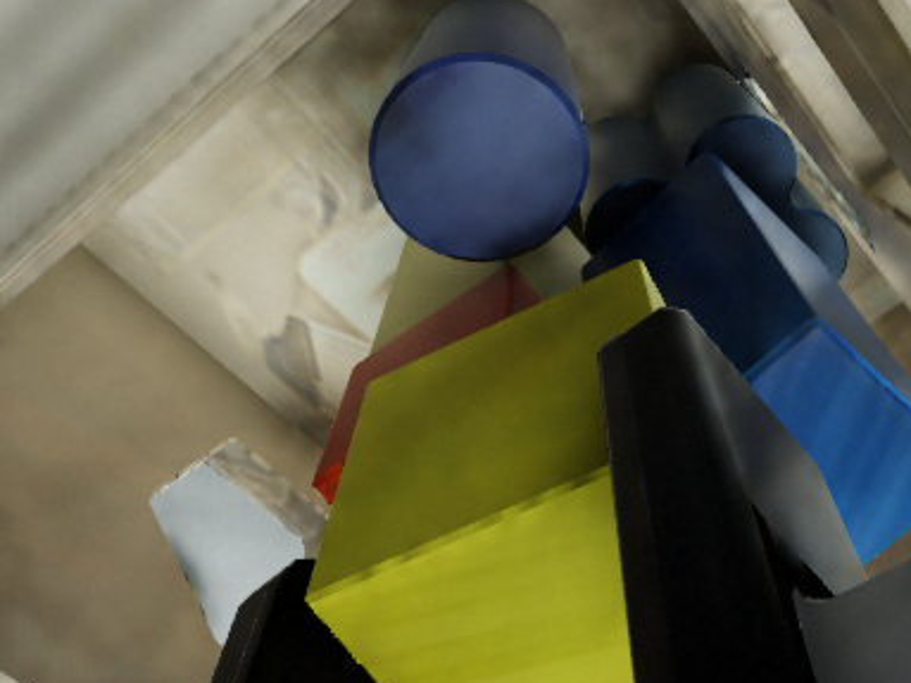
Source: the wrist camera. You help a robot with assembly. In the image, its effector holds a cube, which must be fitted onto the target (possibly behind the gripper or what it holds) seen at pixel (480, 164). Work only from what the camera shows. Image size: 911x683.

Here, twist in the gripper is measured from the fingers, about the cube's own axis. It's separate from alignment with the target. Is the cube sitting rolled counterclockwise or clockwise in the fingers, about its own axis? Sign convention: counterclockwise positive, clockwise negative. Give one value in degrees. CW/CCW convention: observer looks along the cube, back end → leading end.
-12

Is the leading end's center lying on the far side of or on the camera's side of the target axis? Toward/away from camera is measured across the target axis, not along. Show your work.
Leading end at [568, 429], target at [480, 164]
Gap along the axis ≈ 36.9 mm
Pushed straight on, it lands at [557, 275]
Its miss has a component of 110.3 px away from the camera
Scale that way ≈ 6.91 px/mm
Offset = 110.3 / 6.91 = 16.0 mm
Answer: Far side

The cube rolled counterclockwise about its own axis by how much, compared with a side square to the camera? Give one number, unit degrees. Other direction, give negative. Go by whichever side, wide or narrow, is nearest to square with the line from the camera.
+24

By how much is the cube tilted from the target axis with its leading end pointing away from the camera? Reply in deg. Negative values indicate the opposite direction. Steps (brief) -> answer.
If it were straight, the cube would be seen about 34° from end-on
It's seen about 37° from end-on
Its back end leans 37 - 34 = 3° away from the camera, so its leading end points towards the camera
Answer: -3

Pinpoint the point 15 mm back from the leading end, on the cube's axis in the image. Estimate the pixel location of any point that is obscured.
[574, 535]

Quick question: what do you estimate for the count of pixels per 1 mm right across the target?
7.7

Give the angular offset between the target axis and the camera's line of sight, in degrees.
18

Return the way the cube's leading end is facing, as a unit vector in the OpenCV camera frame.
[-0.07, -0.42, 0.90]

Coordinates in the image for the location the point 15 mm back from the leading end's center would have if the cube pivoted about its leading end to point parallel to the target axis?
[576, 529]
